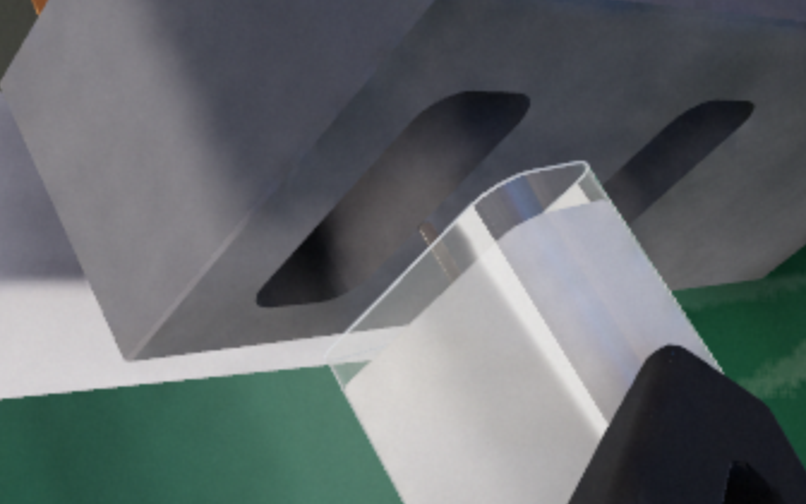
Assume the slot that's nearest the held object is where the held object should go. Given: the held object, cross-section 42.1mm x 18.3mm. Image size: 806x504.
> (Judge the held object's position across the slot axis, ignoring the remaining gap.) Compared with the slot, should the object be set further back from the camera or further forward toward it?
Further back

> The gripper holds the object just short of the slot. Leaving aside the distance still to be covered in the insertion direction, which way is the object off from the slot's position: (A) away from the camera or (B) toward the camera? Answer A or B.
B

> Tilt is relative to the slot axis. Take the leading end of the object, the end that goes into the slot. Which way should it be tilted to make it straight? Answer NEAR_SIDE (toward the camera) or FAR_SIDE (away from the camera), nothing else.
FAR_SIDE

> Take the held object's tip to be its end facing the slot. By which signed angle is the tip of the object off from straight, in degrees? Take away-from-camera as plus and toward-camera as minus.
-4°

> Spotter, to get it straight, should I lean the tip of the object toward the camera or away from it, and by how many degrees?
Away from the camera, 4°

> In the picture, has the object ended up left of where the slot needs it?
No
